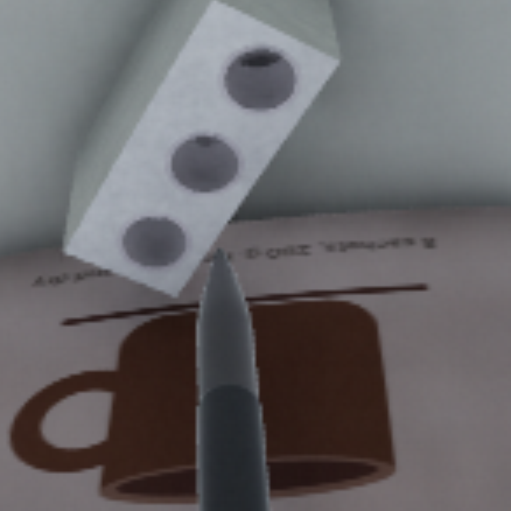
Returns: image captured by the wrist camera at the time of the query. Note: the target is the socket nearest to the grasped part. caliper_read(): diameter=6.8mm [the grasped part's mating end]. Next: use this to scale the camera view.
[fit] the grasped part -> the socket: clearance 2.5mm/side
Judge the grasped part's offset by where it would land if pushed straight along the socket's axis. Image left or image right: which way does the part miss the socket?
Image right

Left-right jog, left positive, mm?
2.5 mm

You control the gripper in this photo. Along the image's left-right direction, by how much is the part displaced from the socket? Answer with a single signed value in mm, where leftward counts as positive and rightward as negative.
-2.5 mm

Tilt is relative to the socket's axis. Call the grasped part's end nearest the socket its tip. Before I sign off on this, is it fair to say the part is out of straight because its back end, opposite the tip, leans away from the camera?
No

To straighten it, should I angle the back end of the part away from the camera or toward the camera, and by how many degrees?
Away from the camera, 5 degrees

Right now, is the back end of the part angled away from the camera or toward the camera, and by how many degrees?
Toward the camera, 5 degrees

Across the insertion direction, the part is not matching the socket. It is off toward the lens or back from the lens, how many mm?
Back from the lens, 2.8 mm.
